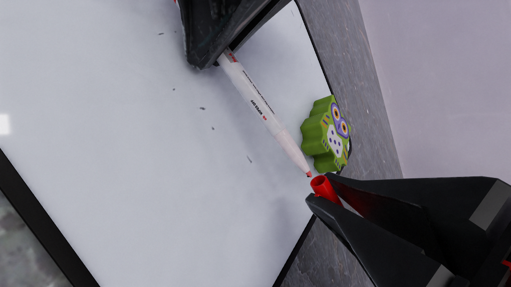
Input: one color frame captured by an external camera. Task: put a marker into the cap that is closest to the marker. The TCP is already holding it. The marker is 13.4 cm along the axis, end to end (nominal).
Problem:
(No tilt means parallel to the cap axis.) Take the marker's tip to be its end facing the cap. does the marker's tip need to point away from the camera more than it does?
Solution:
yes
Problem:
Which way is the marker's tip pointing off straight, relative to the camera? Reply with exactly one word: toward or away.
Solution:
toward
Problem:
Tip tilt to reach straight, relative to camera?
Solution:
16° away from the camera.
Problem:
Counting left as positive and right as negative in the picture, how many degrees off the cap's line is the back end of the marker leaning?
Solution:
5°
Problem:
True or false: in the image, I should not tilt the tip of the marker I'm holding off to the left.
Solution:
False
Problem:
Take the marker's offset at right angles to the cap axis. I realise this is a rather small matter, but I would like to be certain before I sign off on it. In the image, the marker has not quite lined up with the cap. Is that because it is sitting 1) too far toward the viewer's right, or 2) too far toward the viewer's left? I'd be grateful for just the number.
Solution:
2
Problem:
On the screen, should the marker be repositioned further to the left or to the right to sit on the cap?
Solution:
It should be repositioned further to the right.
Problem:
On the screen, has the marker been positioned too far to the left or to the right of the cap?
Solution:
It has been positioned too far to the left.
